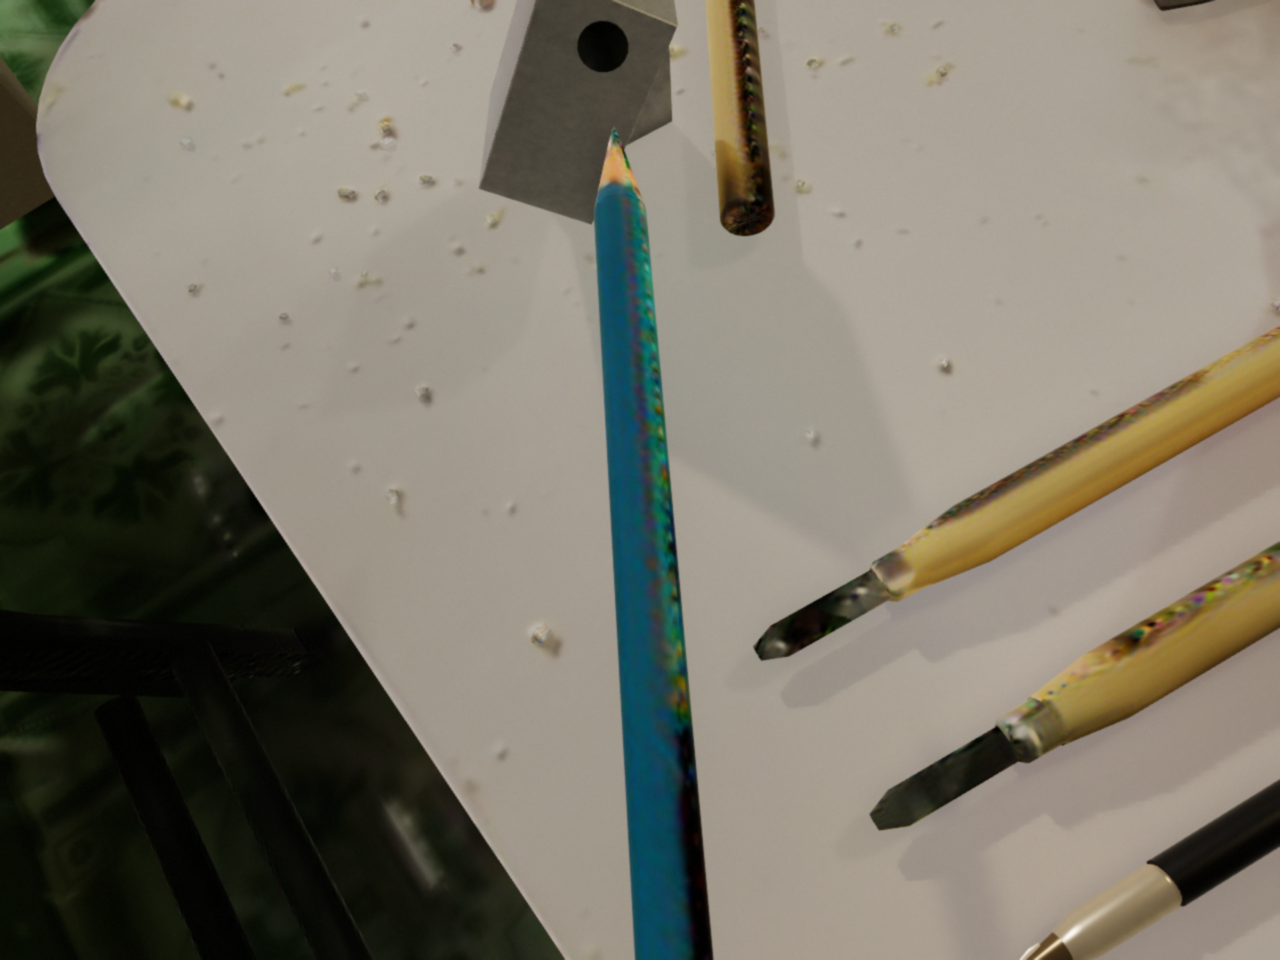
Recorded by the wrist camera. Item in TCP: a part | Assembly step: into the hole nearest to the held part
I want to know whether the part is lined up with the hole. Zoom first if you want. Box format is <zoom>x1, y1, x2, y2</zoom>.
<zoom>490, 0, 830, 340</zoom>
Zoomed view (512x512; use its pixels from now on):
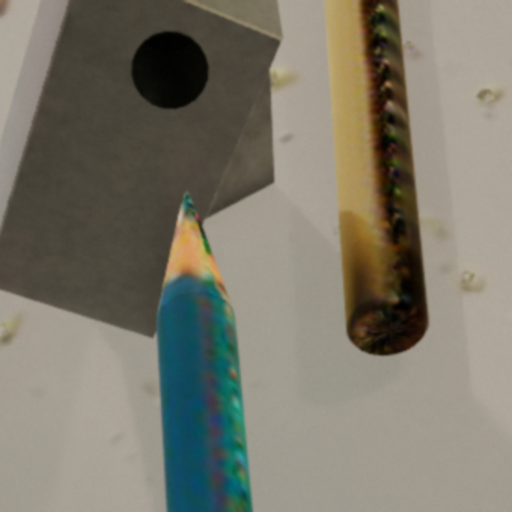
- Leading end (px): (186, 190)
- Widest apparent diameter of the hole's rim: 78 px
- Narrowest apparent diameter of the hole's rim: 76 px
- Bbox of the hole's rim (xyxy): [131, 31, 208, 108]
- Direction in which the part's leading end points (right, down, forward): [-0.07, -0.90, 0.43]
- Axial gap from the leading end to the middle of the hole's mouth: 31.2 mm
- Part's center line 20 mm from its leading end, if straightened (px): (191, 308)

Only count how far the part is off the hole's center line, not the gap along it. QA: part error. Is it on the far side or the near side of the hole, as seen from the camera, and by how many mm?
Near side, 2.9 mm

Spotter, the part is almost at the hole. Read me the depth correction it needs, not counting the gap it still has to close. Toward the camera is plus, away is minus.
-2.9 mm

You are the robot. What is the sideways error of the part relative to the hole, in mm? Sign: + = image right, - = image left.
+1.2 mm

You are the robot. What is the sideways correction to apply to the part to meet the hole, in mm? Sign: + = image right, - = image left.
-1.2 mm

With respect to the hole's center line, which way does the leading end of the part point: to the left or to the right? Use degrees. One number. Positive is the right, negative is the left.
-1

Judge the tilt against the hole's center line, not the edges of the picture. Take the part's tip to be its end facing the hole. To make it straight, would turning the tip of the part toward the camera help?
No

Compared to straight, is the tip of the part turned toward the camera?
Yes
